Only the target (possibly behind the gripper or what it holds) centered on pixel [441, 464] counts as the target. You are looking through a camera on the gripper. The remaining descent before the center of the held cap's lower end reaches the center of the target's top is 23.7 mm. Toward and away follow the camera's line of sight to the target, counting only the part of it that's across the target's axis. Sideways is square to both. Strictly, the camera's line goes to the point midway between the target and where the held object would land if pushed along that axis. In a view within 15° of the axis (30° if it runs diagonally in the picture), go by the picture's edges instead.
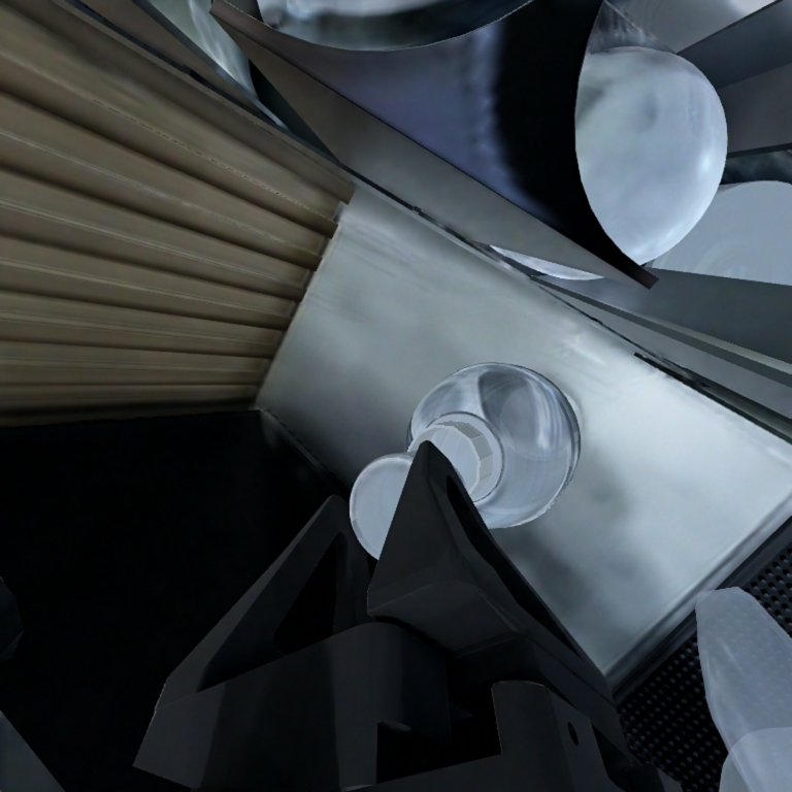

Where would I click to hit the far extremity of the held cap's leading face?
(375, 522)

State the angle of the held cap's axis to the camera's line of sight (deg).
25°

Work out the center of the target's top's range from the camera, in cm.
19.3 cm

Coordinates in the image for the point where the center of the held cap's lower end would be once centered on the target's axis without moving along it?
(417, 474)

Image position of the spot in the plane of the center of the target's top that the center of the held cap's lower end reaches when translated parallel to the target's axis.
(443, 490)

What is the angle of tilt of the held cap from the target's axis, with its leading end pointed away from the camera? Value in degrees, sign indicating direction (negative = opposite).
+7

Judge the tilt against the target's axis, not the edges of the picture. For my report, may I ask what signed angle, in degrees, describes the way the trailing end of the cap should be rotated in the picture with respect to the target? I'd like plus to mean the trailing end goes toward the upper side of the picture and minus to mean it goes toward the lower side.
-8°
